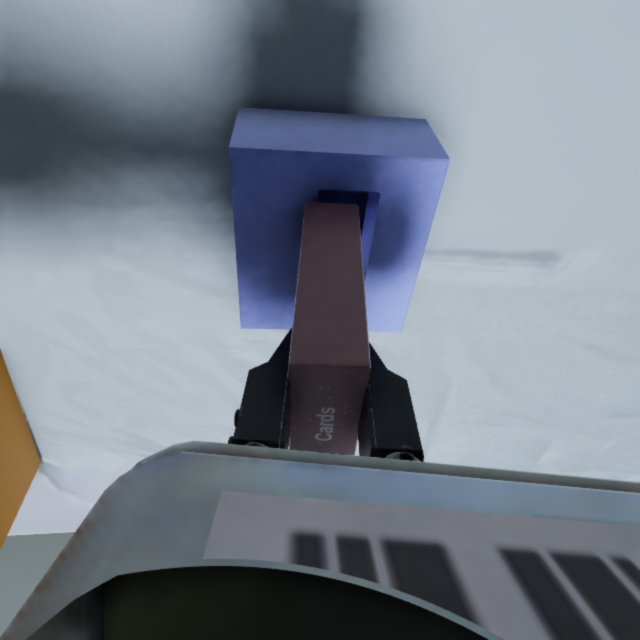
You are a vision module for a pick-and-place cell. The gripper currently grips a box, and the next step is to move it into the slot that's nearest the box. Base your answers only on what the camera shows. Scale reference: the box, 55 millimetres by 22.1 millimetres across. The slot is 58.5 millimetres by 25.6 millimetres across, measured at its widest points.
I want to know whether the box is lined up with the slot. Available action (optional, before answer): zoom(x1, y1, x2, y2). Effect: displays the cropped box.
zoom(160, 110, 500, 450)
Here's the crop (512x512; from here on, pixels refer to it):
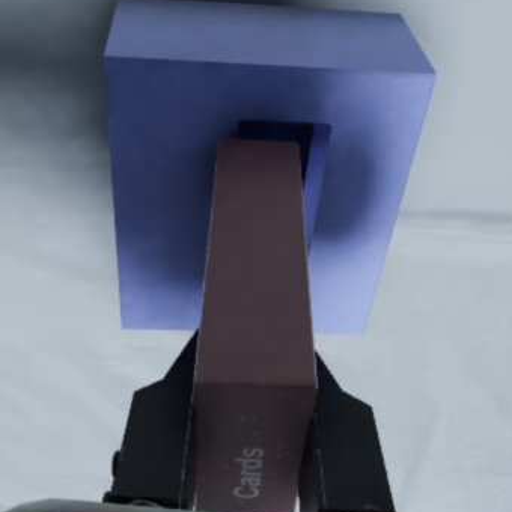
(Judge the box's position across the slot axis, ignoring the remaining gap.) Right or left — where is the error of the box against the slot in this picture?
Left
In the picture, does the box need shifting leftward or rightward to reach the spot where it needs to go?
It needs shifting rightward.
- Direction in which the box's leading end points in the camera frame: [0.03, -0.68, 0.73]
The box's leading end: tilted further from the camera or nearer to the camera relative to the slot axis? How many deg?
Further, 1 degree
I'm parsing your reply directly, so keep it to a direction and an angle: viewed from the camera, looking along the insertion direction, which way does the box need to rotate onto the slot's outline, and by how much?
clockwise 2°
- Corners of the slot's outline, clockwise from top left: (238, 119), (332, 123), (302, 286), (225, 284)
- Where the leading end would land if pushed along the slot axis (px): (253, 219)
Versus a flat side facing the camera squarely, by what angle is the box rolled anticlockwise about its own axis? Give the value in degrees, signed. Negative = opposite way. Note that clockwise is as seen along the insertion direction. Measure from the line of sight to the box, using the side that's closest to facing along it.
-2
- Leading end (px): (253, 222)
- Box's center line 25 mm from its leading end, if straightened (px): (258, 275)
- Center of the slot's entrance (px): (274, 211)
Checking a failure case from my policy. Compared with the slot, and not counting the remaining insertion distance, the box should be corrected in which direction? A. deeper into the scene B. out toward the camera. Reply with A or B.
B
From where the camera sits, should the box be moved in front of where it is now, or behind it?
in front
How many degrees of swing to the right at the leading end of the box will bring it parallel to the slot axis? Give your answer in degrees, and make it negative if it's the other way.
-4
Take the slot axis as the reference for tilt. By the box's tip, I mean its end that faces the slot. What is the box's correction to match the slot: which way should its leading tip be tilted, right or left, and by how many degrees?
Left, 4 degrees
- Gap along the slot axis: 1.3 mm
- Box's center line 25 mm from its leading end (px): (252, 274)
